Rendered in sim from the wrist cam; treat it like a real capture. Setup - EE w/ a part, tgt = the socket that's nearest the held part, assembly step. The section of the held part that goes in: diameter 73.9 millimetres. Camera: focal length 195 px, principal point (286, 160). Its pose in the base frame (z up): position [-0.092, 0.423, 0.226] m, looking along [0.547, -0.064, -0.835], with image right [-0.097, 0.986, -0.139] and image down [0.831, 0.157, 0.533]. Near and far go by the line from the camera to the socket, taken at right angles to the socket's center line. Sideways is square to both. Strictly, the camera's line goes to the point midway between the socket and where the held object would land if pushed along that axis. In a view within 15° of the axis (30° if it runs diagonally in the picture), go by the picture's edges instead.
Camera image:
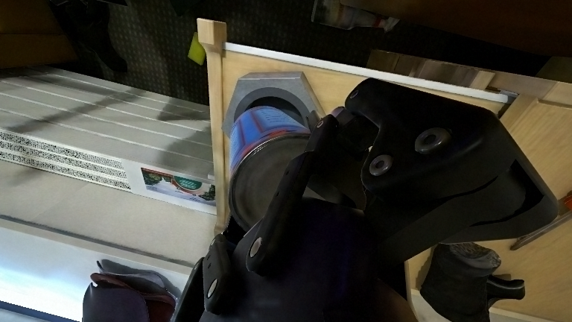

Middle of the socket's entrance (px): (272, 129)
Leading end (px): (264, 139)
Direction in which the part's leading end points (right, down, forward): [-0.25, -0.39, 0.89]
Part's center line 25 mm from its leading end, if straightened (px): (258, 150)
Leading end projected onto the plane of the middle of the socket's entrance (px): (269, 130)

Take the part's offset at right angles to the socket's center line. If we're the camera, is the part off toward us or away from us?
away from us

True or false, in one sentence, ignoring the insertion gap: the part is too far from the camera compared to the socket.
True, it is too far from the camera.

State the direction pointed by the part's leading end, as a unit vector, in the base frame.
[0.19, -0.37, -0.91]

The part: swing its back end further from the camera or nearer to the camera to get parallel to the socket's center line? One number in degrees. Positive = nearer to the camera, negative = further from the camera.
-19

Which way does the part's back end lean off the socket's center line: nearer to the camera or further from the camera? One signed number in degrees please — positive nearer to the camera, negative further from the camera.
19

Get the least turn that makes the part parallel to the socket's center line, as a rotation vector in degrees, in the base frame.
[22, 11, 0]

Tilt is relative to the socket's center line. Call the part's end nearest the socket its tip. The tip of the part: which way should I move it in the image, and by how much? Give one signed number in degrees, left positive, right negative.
-16°

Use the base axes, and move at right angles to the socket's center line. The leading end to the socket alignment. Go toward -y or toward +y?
+y
